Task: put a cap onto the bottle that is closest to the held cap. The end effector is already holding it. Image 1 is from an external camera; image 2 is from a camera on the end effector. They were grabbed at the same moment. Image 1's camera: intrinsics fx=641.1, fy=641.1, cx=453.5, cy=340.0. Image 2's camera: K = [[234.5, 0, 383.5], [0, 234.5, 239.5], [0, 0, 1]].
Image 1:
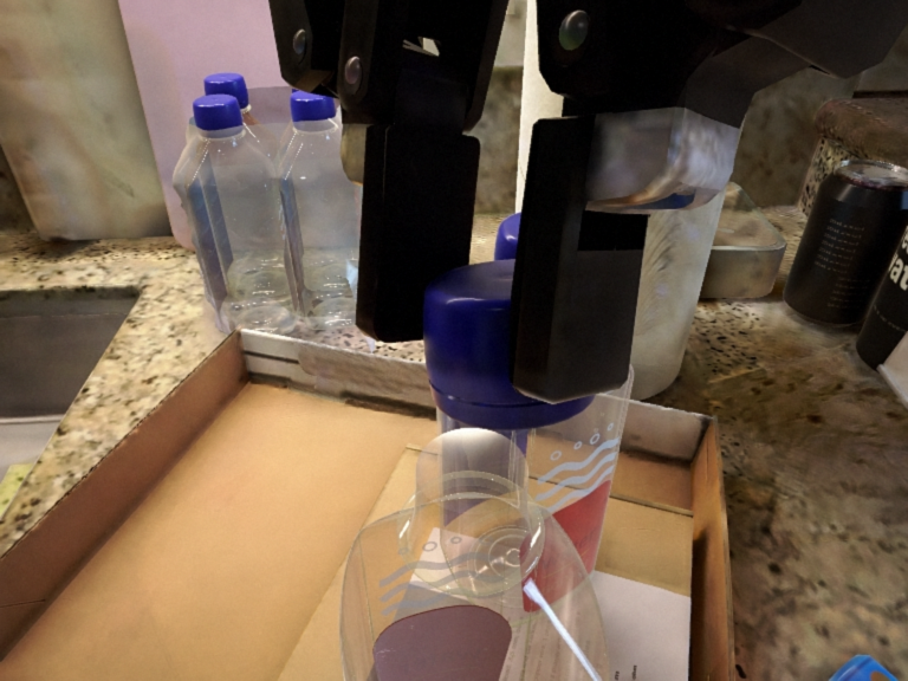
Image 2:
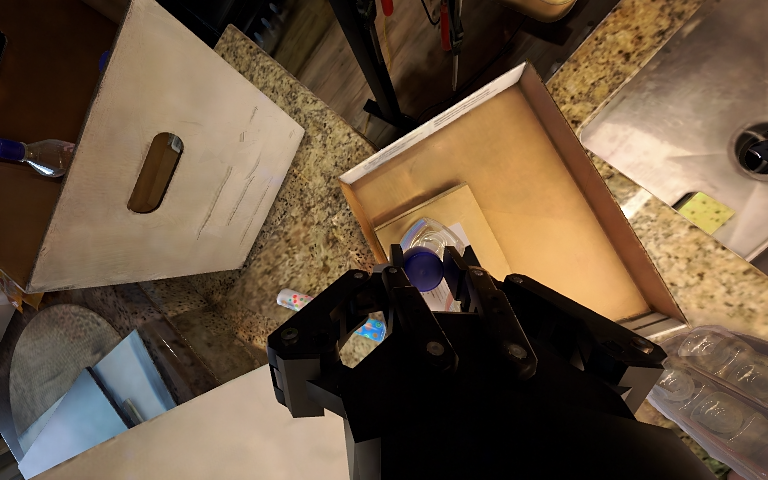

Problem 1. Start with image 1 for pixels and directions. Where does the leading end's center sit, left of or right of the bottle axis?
right

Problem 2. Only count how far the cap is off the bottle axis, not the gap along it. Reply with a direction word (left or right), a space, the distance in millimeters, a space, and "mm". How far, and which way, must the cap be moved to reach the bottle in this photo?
left 7.3 mm

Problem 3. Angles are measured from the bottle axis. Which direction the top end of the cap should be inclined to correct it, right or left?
It should be inclined to the right.

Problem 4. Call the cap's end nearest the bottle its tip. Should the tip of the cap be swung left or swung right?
It should be swung left.

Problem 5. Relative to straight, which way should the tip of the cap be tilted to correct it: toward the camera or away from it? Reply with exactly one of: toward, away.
away

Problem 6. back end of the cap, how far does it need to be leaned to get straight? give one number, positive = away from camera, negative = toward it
-15°

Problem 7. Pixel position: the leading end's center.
(514, 392)

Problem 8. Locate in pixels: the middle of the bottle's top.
(472, 467)

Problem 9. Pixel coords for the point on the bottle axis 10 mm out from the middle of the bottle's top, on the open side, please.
(473, 431)

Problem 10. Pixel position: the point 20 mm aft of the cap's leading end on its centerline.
(508, 286)

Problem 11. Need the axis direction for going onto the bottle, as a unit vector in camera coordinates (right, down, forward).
[0.00, 0.81, 0.58]

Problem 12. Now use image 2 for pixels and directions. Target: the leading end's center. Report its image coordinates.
(418, 264)

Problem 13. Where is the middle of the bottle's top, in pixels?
(426, 255)

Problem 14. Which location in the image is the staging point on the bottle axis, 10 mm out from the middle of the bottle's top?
(426, 256)

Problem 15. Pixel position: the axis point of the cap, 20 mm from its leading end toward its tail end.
(423, 272)

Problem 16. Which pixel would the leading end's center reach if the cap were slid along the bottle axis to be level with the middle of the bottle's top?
(420, 261)

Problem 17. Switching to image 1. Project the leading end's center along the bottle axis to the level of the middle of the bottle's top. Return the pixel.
(509, 466)
